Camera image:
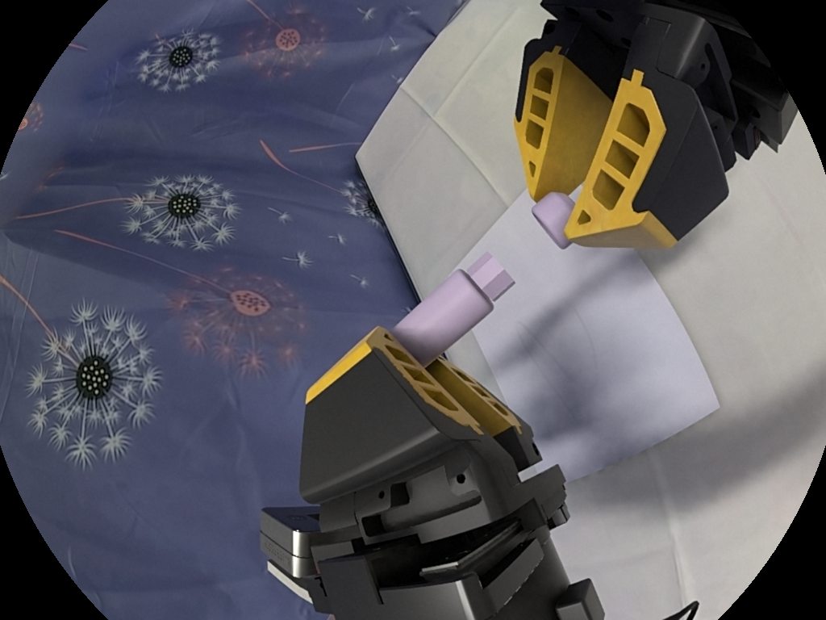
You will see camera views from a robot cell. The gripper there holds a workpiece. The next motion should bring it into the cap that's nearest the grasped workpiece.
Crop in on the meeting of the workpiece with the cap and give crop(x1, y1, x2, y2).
crop(370, 160, 580, 370)
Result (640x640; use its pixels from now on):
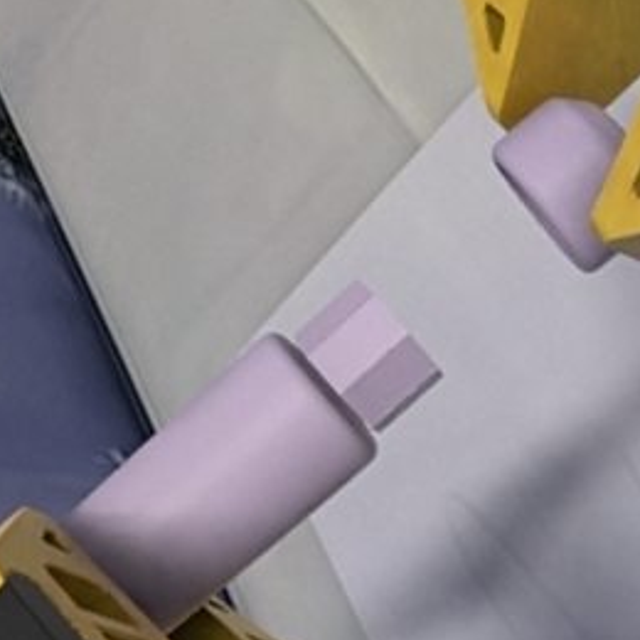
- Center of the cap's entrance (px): (537, 214)
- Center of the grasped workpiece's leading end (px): (401, 326)
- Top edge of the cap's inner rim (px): (493, 160)
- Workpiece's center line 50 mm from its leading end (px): (124, 571)
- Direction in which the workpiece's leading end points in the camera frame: [0.70, -0.65, -0.29]
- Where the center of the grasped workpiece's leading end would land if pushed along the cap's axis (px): (542, 212)
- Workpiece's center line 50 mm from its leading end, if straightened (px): (128, 540)

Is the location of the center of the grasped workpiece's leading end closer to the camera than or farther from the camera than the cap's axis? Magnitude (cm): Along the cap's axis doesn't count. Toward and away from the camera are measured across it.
Unclear from this view: somewhere between 1.2 cm closer and 1.0 cm farther. A closer look or another angle would help.

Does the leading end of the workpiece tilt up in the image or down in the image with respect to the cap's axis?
Up

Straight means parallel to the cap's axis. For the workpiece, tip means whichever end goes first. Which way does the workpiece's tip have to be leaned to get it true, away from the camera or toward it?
Toward

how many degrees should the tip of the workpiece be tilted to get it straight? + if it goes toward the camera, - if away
+8.5°
